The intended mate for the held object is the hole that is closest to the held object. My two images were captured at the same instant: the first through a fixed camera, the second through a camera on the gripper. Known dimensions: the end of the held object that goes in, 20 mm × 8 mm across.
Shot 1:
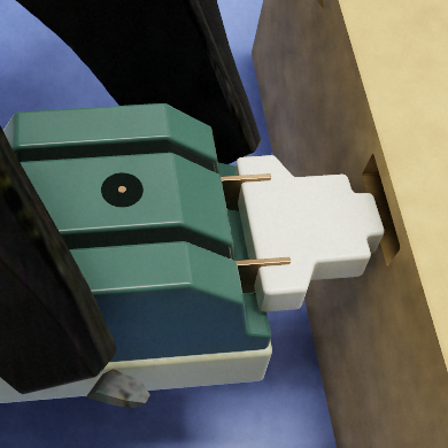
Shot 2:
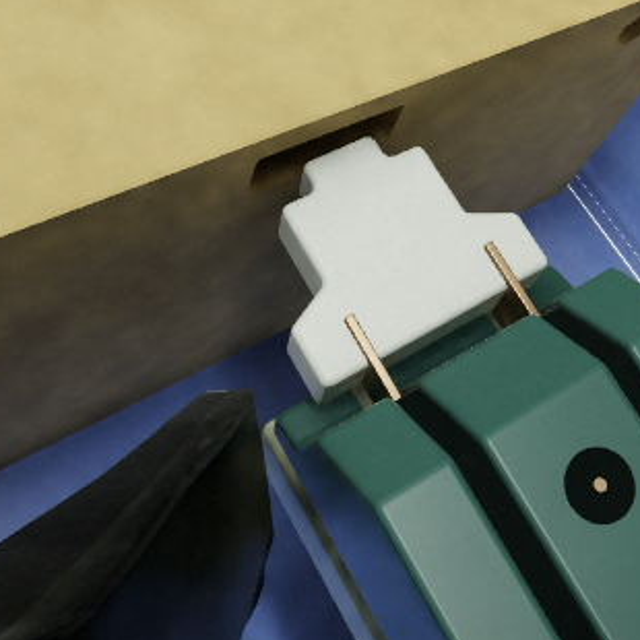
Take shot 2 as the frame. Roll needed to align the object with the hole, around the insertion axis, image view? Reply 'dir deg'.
cw 7

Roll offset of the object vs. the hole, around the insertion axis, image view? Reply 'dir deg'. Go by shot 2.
ccw 7

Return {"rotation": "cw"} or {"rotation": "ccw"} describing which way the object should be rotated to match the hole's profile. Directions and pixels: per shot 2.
{"rotation": "cw"}

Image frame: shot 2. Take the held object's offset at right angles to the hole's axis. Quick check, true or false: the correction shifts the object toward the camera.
True

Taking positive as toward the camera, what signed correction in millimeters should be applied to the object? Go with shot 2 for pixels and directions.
+3.3 mm

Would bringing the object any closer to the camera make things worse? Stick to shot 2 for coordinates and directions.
No
